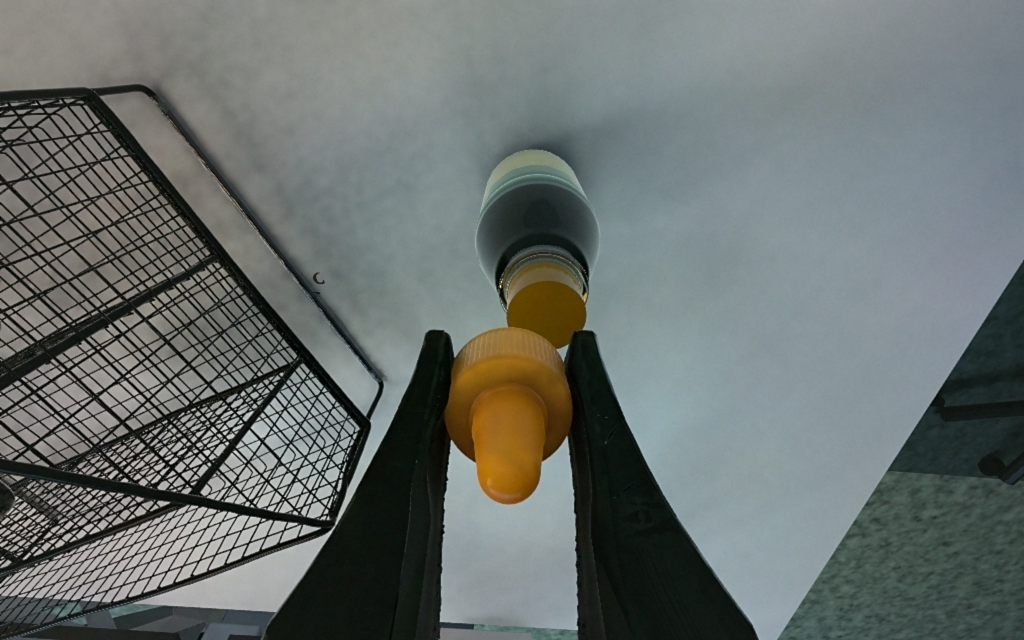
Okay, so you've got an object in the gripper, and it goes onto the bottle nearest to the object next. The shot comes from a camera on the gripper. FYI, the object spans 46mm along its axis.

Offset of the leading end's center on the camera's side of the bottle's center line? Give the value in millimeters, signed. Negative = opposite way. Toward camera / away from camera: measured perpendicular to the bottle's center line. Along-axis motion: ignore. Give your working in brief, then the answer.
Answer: Leading end at (508, 382), bottle at (546, 317)
Gap along the axis ≈ 28.5 mm
Pushed straight on, it lands at (509, 329)
Its miss has a component of 10.2 px farther from the camera
Scale that way ≈ 2.71 px/mm
Offset = 10.2 / 2.71 = 3.8 mm
Final answer: -3.8
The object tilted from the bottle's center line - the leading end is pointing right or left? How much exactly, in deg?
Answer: left, 2°
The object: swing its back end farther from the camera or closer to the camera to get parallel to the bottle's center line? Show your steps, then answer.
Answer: Leading end at (508, 382)
30 mm back along its center line: (509, 441)
If it were straight, that would be at (506, 467)
The difference has a component of 22.8 px closer to the camera
At about 3.47 px/mm, that's 22.8 / 3.47 = 6.6 mm
Its back end leans asin(6.6 / 30) = 13° that way, so its leading end points farther from the camera
Final answer: farther
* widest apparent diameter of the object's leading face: 118 px
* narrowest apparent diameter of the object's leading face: 108 px
